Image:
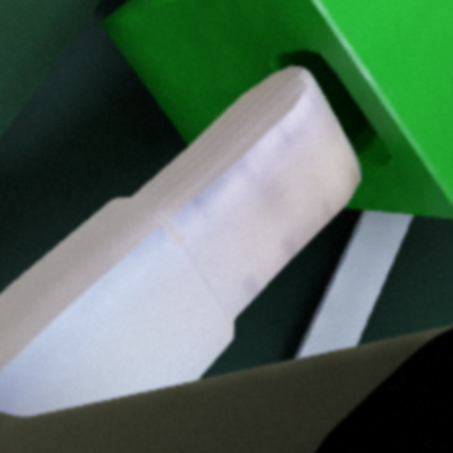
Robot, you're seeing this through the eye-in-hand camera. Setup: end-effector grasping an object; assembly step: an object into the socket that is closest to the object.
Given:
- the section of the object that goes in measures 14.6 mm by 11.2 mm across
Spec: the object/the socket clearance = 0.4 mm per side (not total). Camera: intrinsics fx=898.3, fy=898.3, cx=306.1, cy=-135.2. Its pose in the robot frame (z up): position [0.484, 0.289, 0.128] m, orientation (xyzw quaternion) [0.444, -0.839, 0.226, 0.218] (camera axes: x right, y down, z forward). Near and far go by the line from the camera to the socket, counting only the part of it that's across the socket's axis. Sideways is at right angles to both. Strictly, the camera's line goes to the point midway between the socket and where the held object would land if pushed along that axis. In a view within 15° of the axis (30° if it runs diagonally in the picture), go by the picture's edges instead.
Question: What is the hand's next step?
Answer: Roll the object 10.0 degrees counterclockwise, as seen from its back end. Shift the object 2.2 mm farther from the camera. Then guide it straight in.
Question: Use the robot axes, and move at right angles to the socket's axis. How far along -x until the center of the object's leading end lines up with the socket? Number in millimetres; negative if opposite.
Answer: 0.7
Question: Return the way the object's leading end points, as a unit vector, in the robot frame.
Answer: [-0.02, -1.00, 0.03]
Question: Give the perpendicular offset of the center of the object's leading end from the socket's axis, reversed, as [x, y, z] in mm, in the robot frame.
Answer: [-0.7, 0.0, -2.1]
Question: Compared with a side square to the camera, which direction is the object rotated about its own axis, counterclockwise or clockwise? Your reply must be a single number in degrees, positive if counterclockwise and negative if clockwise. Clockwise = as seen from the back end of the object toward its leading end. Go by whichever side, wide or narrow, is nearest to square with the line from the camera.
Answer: -30.4
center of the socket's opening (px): (328, 109)
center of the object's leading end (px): (325, 116)
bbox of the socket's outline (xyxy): [262, 47, 400, 166]
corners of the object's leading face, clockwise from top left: (277, 62), (318, 68), (374, 172), (331, 160)
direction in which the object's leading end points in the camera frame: [0.68, -0.49, 0.55]
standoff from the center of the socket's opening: 1.9 mm
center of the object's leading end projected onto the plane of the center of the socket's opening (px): (336, 104)
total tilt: 2.2 degrees
